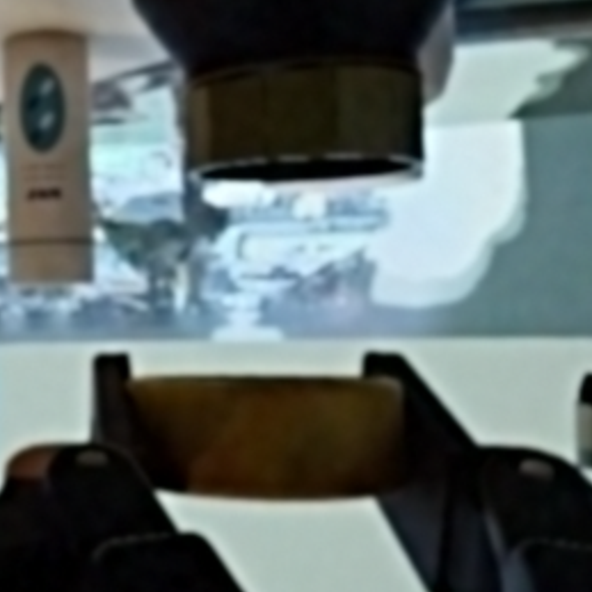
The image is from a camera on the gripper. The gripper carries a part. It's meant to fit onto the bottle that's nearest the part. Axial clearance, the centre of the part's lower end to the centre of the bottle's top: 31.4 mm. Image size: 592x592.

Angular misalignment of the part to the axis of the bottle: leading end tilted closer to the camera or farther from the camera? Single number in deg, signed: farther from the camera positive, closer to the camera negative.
4
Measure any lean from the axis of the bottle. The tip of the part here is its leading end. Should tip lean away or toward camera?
toward
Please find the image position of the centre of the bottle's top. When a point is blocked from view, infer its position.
(303, 172)
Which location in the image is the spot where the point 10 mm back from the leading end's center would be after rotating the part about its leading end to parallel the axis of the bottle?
(260, 440)
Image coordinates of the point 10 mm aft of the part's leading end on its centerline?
(259, 441)
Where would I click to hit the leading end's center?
(257, 375)
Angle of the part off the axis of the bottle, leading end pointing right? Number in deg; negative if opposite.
1
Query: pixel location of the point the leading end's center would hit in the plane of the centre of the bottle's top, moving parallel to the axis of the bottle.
(248, 175)
